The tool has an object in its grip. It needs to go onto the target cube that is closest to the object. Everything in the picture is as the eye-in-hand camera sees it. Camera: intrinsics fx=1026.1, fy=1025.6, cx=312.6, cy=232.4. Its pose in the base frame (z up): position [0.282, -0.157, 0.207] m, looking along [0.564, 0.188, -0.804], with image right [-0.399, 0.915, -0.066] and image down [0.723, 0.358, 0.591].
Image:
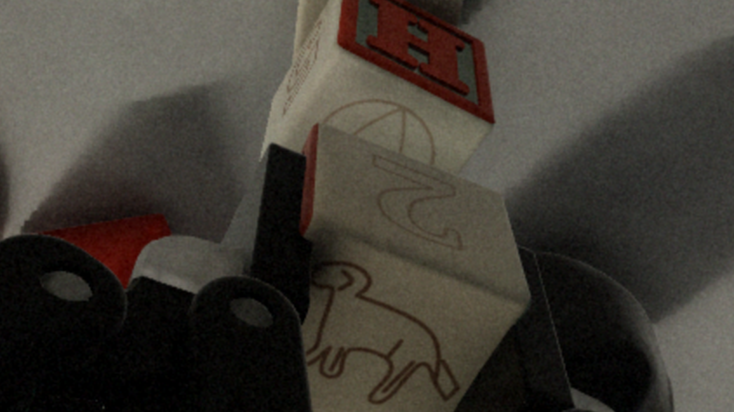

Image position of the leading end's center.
(370, 234)

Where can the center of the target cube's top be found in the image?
(371, 155)

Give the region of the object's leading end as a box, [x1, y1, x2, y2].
[243, 116, 504, 339]

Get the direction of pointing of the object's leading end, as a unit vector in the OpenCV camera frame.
[0.02, -0.48, 0.88]

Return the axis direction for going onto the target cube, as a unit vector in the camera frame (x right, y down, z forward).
[0.07, -0.59, 0.80]

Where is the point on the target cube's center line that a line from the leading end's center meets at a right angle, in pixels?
(369, 216)

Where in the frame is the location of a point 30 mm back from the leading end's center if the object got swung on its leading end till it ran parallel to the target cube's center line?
(365, 370)

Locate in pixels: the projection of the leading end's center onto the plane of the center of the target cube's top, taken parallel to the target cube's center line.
(372, 173)

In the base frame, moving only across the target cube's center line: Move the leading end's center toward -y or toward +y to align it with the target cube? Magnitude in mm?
-y, 1.6 mm

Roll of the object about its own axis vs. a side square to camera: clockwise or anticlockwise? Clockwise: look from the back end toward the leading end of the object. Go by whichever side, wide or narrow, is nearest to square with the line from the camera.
Clockwise

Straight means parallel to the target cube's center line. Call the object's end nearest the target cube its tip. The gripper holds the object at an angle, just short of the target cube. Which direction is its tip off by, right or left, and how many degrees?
Left, 2.6 degrees

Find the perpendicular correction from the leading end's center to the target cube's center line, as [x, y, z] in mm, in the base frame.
[-3.0, -1.6, 0.0]

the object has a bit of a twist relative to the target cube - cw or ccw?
ccw

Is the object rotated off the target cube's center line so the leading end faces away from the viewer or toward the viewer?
Away

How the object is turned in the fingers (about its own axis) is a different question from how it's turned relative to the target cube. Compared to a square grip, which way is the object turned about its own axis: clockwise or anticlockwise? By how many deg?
Anticlockwise, 1.3°

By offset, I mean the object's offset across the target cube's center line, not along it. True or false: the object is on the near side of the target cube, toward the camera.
False

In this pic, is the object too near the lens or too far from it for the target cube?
Too far

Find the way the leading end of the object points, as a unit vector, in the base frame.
[0.14, 0.01, -0.99]
